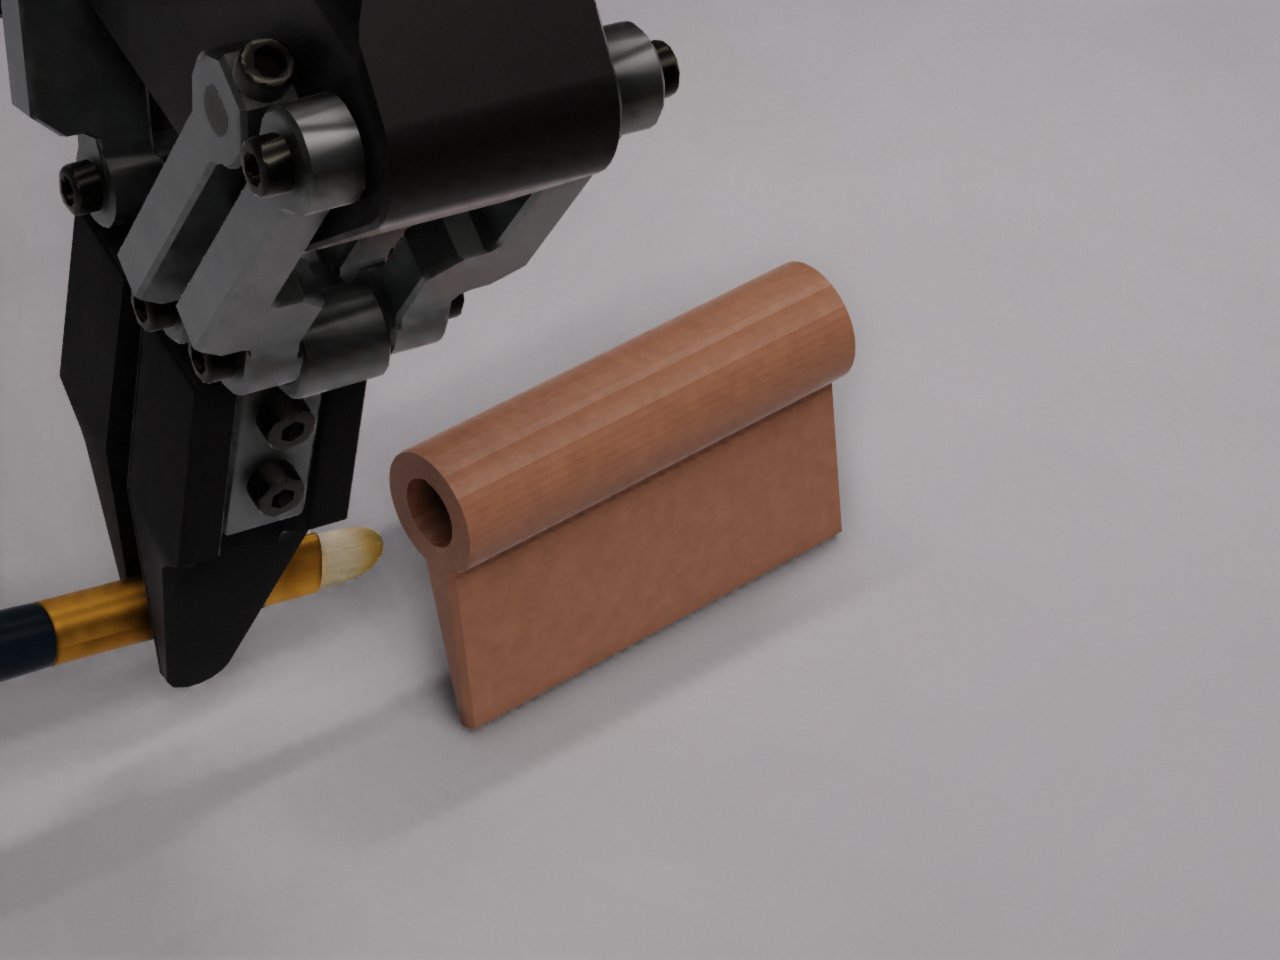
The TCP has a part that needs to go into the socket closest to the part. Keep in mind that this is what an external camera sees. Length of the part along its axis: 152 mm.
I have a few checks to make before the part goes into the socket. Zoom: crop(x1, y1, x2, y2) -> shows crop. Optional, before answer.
crop(280, 410, 510, 640)
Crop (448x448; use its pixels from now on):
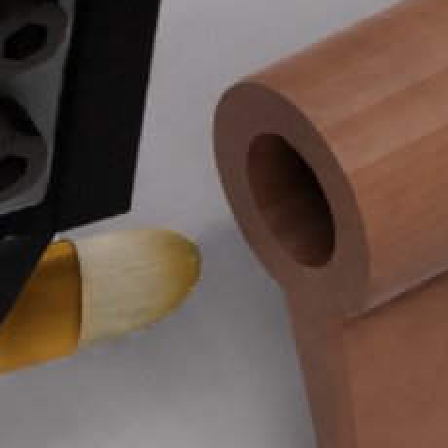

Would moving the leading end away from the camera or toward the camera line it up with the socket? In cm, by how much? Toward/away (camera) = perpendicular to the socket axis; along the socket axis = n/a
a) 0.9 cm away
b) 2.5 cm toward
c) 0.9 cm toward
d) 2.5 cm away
c

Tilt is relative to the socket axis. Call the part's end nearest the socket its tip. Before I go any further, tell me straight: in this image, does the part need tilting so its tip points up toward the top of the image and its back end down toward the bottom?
Yes

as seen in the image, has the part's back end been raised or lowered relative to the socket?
it's been raised.

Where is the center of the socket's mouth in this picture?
(290, 200)

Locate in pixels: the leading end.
(203, 261)

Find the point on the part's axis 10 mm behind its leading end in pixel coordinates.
(58, 299)

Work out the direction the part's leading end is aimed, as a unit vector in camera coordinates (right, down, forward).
[0.82, -0.22, 0.53]

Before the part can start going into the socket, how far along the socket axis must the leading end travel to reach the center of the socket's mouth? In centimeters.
0.2 cm

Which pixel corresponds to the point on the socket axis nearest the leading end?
(256, 217)

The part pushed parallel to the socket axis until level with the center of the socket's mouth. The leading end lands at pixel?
(237, 244)

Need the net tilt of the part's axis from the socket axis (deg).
10.7 deg
